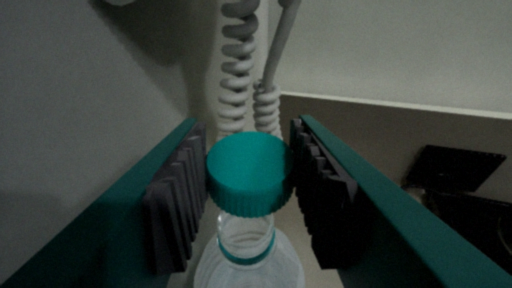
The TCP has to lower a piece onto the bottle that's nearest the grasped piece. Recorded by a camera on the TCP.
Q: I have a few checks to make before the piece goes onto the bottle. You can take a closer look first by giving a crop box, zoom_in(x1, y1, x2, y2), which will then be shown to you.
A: zoom_in(160, 98, 350, 288)
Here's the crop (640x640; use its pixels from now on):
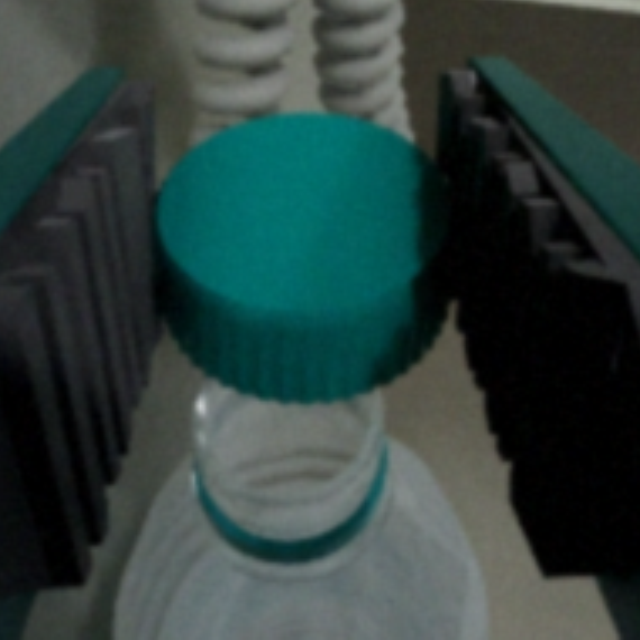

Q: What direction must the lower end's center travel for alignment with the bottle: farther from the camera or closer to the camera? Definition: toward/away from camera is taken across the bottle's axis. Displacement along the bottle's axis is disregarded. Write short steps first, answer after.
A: Lower end at x=306, y=276, bottle at x=287, y=407
Gap along the axis ≈ 33.3 mm
Pushed straight on, it lands at x=313, y=440
Its miss has a component of 34.4 px closer to the camera
Scale that way ≈ 6.37 px/mm
Offset = 34.4 / 6.37 = 5.4 mm
=> farther

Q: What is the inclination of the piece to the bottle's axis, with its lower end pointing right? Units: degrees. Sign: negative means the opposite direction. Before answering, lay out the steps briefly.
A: Lower end at x=306, y=276
10 mm back along its center line: x=305, y=210
If it were straight, that would be at x=304, y=209
The difference has a component of 0.8 px right
At about 9.77 px/mm, that's 0.8 / 9.77 = 0.1 mm
Its tail end leans asin(0.1 / 10) = 1° that way, so its lower end points left
=> -1

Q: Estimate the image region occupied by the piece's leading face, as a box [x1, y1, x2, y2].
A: [161, 182, 451, 405]

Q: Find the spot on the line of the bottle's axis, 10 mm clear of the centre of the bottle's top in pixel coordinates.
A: x=284, y=365

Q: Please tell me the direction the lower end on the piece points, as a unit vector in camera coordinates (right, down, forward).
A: [0.00, 0.78, 0.62]
